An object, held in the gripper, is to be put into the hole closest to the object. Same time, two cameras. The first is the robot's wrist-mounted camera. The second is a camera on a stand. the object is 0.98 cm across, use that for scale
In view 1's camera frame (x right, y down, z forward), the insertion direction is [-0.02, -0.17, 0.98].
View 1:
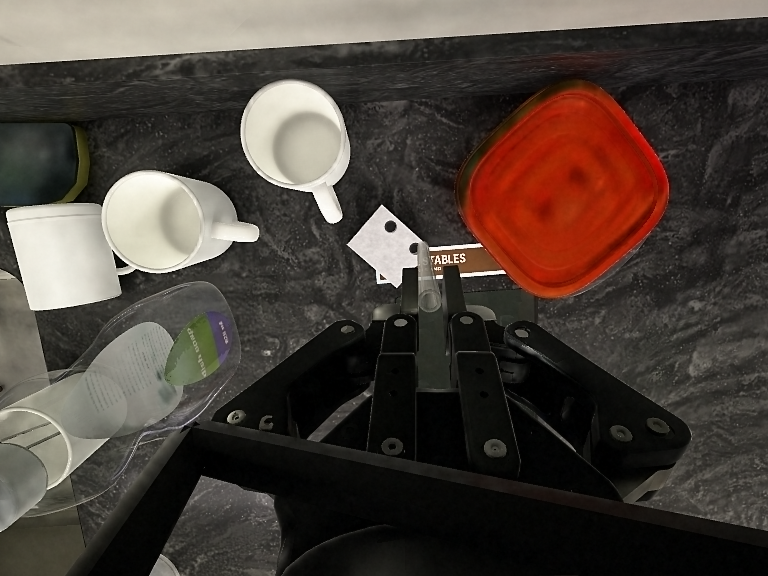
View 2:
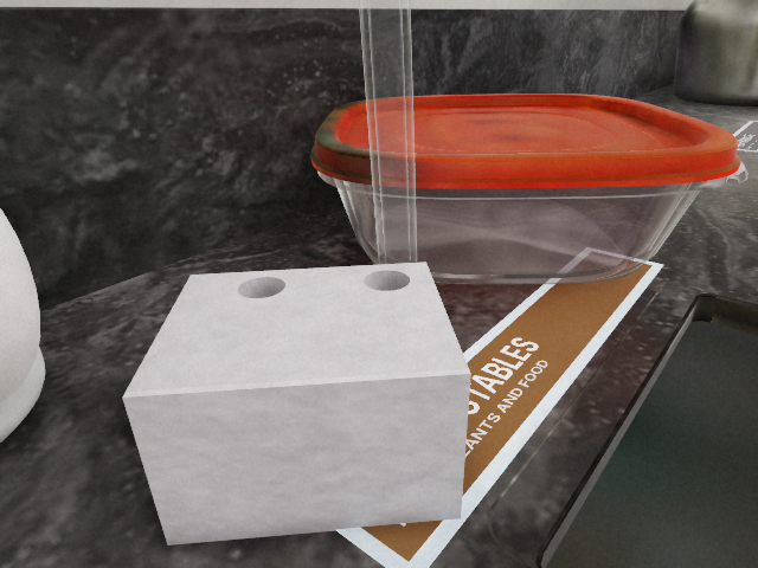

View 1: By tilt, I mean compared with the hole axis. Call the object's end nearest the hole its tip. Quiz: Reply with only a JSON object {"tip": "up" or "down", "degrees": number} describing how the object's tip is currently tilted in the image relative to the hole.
{"tip": "up", "degrees": 2}
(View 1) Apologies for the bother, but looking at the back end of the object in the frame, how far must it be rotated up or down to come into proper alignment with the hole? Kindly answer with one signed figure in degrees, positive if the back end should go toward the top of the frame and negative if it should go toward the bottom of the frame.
+2°
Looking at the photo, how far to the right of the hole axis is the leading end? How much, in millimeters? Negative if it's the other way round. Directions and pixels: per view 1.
6
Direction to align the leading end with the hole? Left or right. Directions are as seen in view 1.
left
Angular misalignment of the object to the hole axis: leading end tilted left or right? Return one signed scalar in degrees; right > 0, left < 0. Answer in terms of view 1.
5
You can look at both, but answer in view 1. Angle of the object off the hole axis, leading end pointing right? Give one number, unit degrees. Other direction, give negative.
5
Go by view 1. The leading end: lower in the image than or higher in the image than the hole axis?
higher
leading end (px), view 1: (422, 246)
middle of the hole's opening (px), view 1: (415, 248)
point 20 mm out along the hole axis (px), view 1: (417, 250)
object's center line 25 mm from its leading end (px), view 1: (423, 249)
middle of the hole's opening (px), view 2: (386, 280)
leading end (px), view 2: (397, 258)
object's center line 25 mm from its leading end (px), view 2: (392, 161)
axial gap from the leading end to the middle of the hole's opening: 3 mm
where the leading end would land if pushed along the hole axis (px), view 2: (397, 269)
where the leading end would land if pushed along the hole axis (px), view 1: (422, 246)
